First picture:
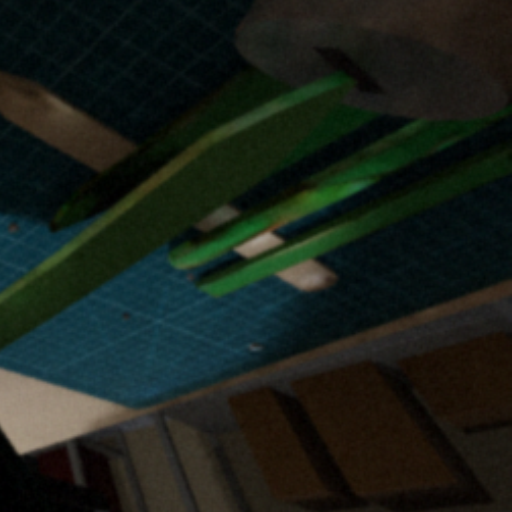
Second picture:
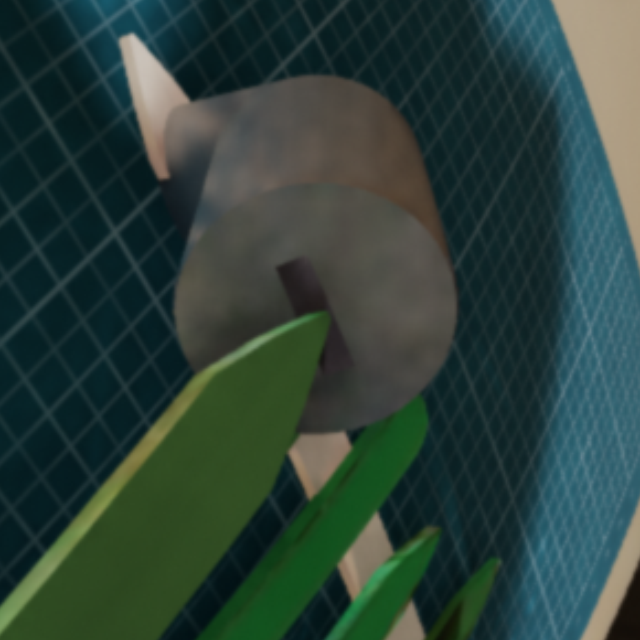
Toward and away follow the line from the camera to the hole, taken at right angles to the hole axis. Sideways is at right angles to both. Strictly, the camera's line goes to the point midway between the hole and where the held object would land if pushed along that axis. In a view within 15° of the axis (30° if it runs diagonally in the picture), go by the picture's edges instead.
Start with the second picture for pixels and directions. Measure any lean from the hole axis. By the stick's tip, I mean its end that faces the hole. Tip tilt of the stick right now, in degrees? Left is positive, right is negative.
-25°

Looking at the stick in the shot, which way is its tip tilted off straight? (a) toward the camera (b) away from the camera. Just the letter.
a

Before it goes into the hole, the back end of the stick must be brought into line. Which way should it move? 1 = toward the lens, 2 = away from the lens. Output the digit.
1

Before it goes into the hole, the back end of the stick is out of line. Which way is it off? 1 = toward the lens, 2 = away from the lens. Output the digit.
2

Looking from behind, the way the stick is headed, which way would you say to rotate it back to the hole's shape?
Clockwise.
